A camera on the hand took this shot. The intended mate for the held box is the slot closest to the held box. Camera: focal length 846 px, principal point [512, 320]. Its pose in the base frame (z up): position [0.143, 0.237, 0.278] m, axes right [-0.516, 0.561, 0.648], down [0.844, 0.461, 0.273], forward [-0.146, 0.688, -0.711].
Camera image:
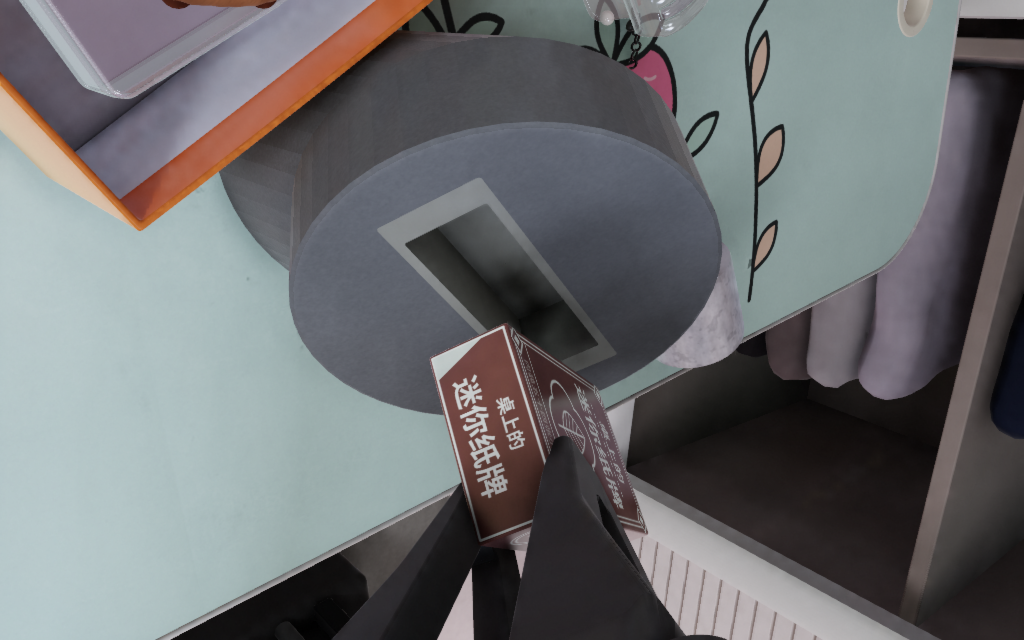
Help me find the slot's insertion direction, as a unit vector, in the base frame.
[-0.67, 0.00, -0.74]

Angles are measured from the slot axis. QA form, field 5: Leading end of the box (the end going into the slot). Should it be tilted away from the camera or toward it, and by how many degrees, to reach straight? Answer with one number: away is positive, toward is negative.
14°

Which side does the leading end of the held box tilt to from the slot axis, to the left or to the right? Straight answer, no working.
Left

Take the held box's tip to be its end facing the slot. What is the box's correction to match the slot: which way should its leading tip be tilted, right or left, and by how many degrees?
Right, 7 degrees

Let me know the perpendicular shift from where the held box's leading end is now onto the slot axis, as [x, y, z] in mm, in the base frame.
[-1.3, -2.7, 1.2]

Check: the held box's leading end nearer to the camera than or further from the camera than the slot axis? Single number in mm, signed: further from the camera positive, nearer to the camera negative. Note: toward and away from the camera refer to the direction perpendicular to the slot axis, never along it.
+3

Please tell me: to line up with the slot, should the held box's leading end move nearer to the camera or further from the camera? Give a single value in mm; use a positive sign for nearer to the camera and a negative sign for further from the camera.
+3
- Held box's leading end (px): [522, 373]
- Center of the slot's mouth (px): [510, 299]
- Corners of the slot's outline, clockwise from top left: [403, 243], [486, 202], [599, 344], [529, 374]
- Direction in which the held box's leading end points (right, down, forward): [-0.27, -0.87, 0.41]
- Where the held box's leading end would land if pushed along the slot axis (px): [510, 307]
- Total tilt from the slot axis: 16 degrees
